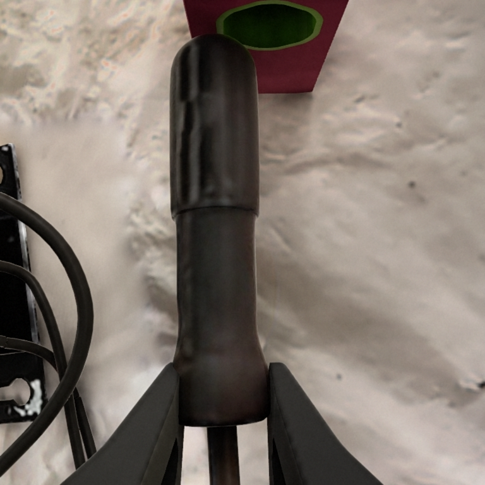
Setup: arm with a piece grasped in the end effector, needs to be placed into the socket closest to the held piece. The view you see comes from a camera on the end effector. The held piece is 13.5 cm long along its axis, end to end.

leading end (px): (213, 45)
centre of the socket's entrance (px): (268, 27)
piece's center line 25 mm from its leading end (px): (216, 144)
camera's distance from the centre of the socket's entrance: 13.2 cm
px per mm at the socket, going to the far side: 2.0
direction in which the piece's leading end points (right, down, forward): [-0.04, -0.98, 0.21]
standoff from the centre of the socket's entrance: 4.3 mm
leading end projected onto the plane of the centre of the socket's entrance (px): (212, 27)
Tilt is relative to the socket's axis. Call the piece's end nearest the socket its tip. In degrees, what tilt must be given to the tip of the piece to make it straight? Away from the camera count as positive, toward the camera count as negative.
-9°
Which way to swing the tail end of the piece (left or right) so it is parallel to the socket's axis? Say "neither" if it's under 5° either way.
neither
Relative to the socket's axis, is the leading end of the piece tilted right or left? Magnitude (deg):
left, 1°
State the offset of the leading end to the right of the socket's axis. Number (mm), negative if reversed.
-13.2
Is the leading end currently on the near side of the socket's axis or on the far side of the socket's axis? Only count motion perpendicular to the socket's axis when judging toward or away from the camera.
near side
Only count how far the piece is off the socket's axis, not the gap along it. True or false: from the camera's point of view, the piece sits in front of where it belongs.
True
